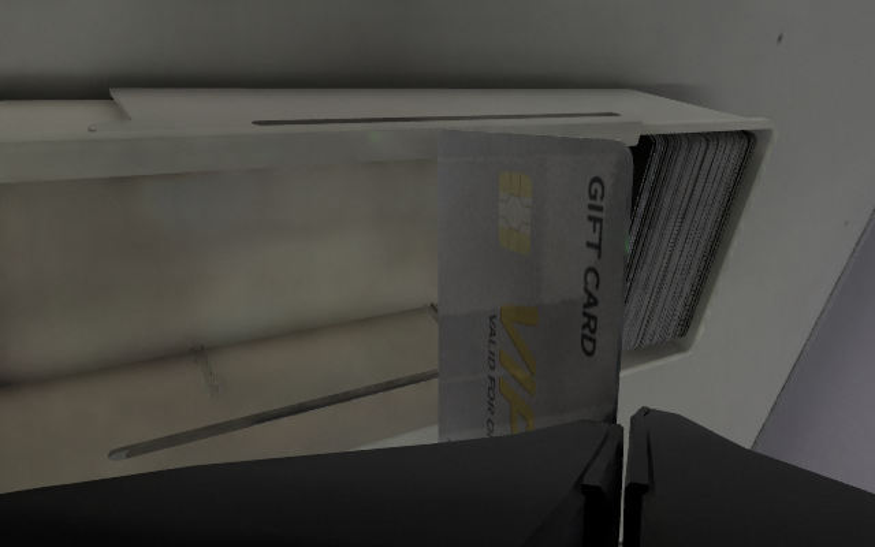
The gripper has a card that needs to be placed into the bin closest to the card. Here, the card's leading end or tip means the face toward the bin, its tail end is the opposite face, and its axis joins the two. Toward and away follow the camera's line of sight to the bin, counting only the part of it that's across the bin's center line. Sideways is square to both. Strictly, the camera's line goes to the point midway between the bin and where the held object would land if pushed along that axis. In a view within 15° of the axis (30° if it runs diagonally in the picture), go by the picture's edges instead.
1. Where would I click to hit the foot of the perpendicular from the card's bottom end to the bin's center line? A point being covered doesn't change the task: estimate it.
(502, 382)
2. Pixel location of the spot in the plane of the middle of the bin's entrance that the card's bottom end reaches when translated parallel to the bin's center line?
(366, 263)
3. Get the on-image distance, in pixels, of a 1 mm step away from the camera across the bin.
2.6
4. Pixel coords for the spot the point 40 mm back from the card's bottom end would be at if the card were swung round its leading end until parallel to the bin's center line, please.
(563, 470)
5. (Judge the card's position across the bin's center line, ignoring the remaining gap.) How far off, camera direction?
25.9 mm too close to the camera.
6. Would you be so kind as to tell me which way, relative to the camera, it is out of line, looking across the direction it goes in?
Toward the camera
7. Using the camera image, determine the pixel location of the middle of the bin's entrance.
(428, 307)
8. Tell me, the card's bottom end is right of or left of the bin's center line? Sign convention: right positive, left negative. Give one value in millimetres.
-3.4
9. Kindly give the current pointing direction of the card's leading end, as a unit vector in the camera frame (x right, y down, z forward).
[-0.43, -0.22, 0.87]
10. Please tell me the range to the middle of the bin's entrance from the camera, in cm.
18.2 cm
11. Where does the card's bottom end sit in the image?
(439, 339)
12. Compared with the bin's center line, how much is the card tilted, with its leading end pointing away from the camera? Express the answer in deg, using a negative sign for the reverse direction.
+15.9
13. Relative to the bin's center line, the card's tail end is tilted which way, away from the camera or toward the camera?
toward
